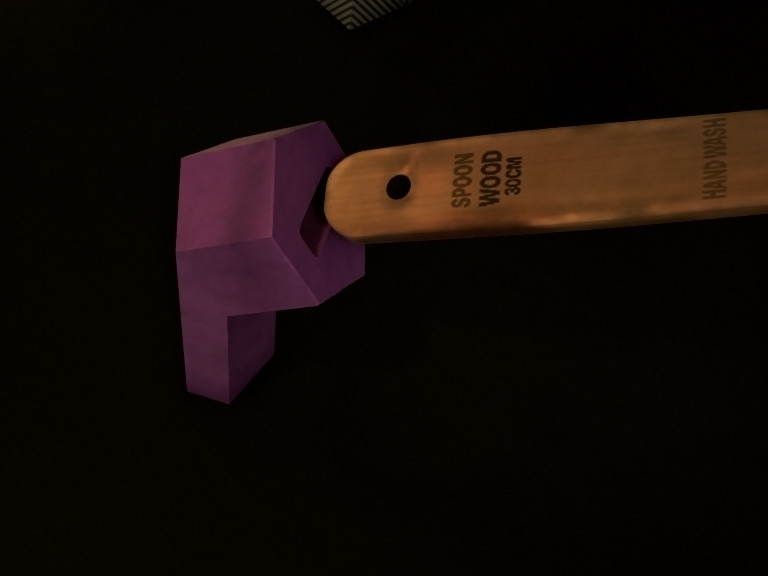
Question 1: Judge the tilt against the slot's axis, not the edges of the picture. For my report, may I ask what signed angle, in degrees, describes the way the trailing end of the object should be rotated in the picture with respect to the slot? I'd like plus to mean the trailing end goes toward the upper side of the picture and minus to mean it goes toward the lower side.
+3°
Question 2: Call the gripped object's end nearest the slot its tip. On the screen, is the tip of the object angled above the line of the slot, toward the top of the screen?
Yes
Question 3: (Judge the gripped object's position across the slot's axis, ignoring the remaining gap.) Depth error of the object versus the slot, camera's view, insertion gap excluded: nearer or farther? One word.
farther
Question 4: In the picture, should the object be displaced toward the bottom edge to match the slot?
Yes
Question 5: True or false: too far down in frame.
False
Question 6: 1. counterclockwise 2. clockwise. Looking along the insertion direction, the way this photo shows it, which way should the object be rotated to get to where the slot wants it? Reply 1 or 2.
2
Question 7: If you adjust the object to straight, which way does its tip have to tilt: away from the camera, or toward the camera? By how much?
Away from the camera, 2 degrees
